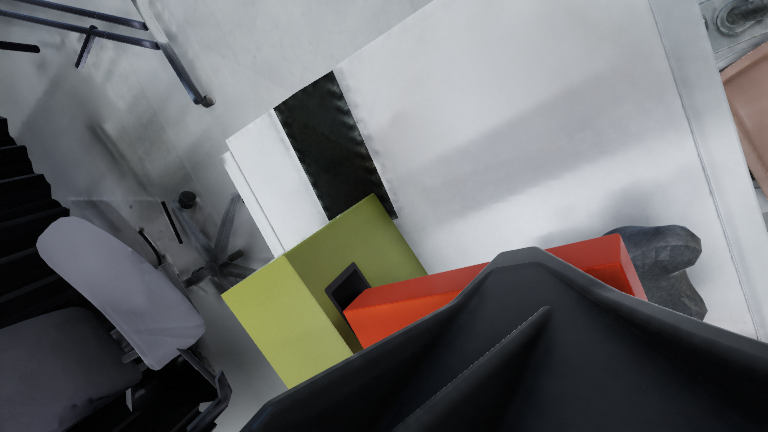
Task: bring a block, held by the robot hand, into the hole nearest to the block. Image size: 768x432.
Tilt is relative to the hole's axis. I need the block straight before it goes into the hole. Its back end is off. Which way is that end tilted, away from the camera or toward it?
Toward the camera.

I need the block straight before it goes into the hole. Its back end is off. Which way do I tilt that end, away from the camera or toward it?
Away from the camera.

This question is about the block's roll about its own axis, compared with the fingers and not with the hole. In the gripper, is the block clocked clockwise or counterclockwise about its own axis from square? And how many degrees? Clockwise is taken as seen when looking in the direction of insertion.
Clockwise, 6°

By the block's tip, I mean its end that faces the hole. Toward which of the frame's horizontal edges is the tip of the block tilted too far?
Toward the top edge

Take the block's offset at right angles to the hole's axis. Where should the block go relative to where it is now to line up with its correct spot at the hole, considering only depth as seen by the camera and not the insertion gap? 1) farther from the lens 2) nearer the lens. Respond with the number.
1

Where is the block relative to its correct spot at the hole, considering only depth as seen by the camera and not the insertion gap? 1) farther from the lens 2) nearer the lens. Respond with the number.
2

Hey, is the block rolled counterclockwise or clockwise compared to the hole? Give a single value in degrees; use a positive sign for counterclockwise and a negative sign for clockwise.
-1

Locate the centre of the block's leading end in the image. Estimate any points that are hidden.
(370, 329)

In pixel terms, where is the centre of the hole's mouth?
(364, 310)

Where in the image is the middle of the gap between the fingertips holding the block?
(544, 292)

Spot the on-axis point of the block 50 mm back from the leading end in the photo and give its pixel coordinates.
(484, 315)

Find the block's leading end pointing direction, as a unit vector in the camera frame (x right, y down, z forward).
[-0.73, 0.29, 0.62]

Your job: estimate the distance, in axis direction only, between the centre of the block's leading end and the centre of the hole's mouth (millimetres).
8.5 mm

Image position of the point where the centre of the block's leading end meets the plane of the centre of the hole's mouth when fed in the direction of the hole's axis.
(355, 334)

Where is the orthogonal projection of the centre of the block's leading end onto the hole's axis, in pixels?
(378, 305)
